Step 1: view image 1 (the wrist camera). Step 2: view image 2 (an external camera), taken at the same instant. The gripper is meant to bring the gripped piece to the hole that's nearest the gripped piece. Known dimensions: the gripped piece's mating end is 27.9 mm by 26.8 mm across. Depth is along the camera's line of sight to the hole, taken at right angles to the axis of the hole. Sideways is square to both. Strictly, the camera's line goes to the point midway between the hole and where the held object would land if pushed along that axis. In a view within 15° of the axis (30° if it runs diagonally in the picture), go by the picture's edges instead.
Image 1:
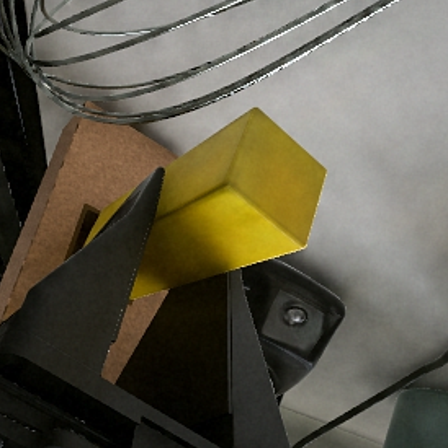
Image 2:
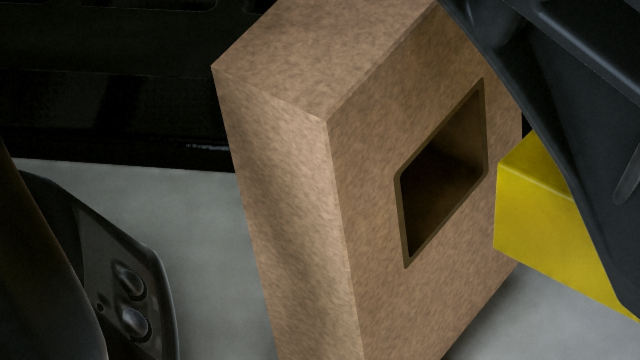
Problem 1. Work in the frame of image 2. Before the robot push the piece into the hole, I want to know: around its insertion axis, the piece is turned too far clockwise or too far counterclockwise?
Too far clockwise
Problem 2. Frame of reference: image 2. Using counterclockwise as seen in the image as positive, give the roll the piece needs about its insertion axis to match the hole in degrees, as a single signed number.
8
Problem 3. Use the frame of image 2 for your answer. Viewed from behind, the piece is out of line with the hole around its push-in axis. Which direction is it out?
Clockwise
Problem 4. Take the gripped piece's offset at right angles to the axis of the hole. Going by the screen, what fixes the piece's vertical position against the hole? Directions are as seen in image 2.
Bring it lower
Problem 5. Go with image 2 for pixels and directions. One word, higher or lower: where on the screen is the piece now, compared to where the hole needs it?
higher
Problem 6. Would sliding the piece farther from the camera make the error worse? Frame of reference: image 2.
No
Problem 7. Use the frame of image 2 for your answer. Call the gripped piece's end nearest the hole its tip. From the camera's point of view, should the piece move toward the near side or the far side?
Toward the far side.
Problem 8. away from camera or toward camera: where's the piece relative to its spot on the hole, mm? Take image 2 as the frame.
toward camera, 3.9 mm
